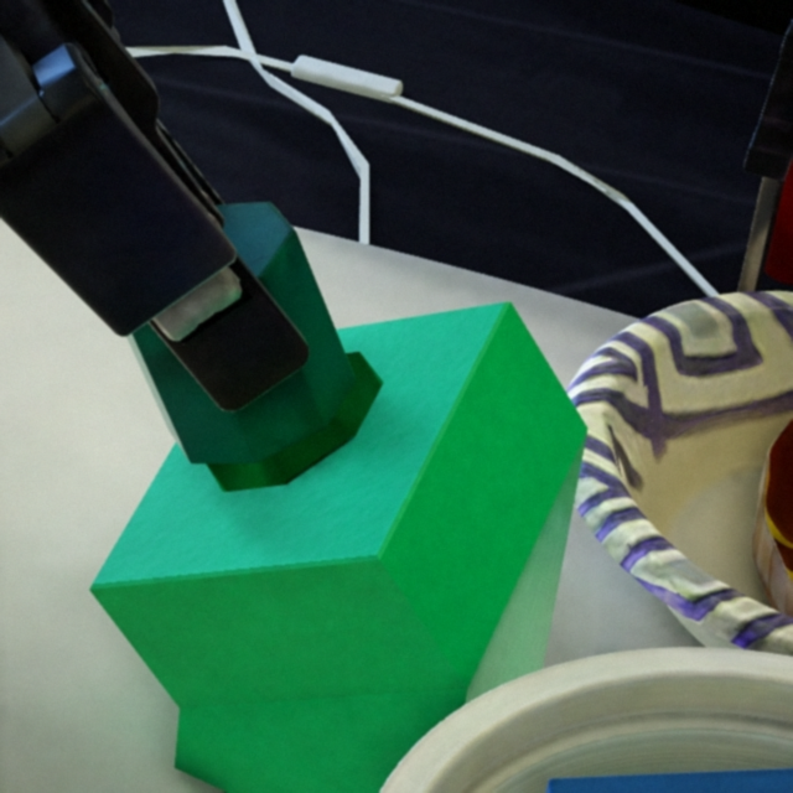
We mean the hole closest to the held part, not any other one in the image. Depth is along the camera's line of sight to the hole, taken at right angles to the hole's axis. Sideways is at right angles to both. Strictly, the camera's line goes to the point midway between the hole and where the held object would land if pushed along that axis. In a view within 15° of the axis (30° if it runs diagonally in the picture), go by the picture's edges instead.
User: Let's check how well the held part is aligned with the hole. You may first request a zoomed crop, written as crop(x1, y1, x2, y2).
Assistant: crop(120, 220, 450, 550)
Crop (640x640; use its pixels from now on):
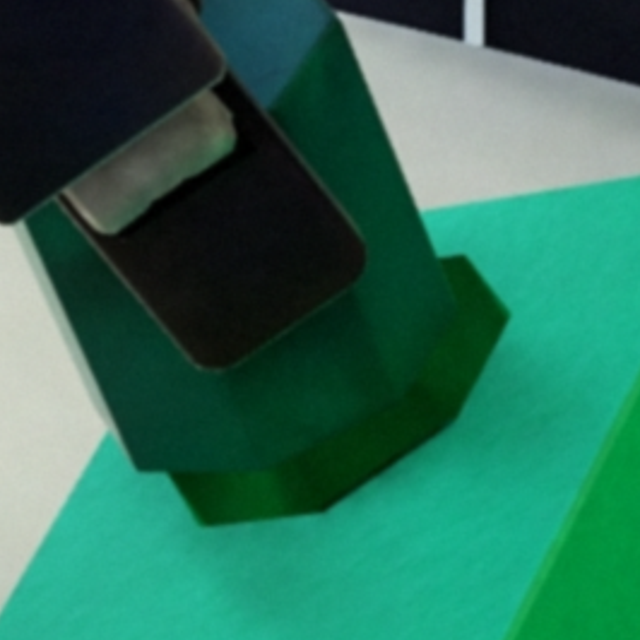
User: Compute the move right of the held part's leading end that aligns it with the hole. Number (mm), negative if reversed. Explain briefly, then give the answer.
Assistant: Leading end at (276, 362), hole at (334, 389)
Gap along the axis ≈ 6.1 mm
Pushed straight in, it lands at (304, 402)
Its miss has a component of 32.2 px left
Scale that way ≈ 9.19 px/mm
Offset = 32.2 / 9.19 = 3.5 mm
So: +3.5
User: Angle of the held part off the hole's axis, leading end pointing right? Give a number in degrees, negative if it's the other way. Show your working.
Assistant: Leading end at (276, 362)
10 mm back along its center line: (245, 288)
If it were straight, that would be at (230, 295)
The difference has a component of 15.7 px right
At about 9.31 px/mm, that's 15.7 / 9.31 = 1.7 mm
Its tail end leans asin(1.7 / 10) = 10° that way, so its leading end points left
So: -10
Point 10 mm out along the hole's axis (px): (288, 322)
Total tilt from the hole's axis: 10°
